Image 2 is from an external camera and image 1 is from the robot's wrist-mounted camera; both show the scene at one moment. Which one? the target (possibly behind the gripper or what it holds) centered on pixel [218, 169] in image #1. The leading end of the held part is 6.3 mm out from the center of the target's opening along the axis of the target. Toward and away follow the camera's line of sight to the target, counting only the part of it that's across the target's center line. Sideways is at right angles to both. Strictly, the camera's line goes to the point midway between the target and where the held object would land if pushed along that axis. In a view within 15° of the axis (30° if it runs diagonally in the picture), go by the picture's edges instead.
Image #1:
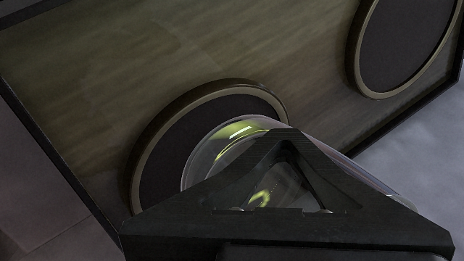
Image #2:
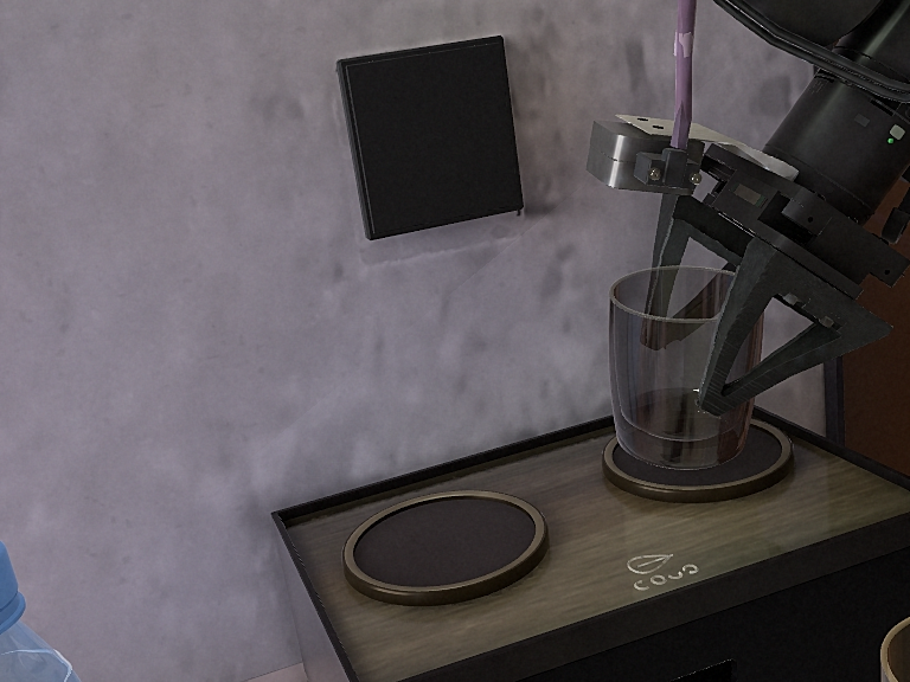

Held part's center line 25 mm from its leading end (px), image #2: x=681, y=394

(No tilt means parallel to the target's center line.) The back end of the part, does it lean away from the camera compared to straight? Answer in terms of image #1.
No

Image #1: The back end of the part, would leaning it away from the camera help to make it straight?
Yes

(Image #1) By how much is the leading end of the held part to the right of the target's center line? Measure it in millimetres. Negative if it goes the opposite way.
6.4

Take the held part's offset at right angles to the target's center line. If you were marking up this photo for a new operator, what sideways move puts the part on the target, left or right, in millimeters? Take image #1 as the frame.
Left, 6.4 mm
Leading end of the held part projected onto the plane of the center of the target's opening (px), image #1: x=230, y=163
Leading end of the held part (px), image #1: x=237, y=171
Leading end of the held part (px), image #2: x=679, y=439
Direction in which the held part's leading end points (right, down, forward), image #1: [-0.48, -0.42, 0.77]
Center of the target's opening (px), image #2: x=695, y=448
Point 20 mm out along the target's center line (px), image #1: x=241, y=193
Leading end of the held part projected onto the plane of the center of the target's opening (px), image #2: x=680, y=450
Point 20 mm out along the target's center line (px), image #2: x=692, y=410
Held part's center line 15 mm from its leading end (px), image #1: x=253, y=186

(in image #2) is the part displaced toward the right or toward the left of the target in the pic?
toward the left

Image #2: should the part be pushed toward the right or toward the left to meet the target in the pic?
toward the right
